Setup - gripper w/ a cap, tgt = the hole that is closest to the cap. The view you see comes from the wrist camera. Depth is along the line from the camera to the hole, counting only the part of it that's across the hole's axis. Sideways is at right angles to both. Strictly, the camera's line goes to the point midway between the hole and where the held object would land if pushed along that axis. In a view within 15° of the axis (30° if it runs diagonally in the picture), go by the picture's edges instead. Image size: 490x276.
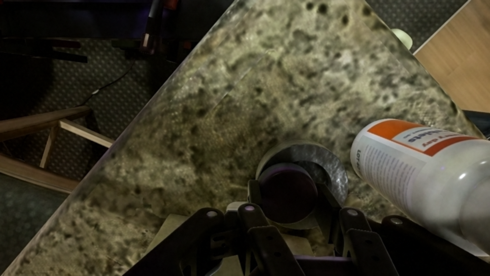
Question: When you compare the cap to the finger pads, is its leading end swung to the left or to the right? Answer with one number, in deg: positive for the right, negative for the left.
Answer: -1

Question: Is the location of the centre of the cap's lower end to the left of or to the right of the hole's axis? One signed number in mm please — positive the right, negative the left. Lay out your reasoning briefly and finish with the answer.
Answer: Leading end at (284, 188), hole at (302, 188)
Gap along the axis ≈ 1.4 mm
Pushed straight in, it lands at (283, 187)
Its miss has a component of 16.6 px to the left
Scale that way ≈ 1.43 px/mm
Offset = 16.6 / 1.43 = 11.6 mm
=> -11.6

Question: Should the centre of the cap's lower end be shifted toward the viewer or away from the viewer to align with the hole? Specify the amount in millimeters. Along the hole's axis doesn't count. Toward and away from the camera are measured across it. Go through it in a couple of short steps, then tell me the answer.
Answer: Leading end at (284, 188), hole at (302, 188)
Gap along the axis ≈ 1.4 mm
Pushed straight in, it lands at (283, 187)
Its miss has a component of 7.7 px toward the viewer
Scale that way ≈ 1.33 px/mm
Offset = 7.7 / 1.33 = 5.8 mm
=> Away, 5.8 mm
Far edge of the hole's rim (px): (312, 213)
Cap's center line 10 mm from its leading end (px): (286, 195)
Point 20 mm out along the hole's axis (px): (309, 201)
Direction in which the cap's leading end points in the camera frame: [-0.02, -0.27, 0.96]
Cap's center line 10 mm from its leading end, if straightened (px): (286, 195)
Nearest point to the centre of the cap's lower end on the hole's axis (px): (302, 189)
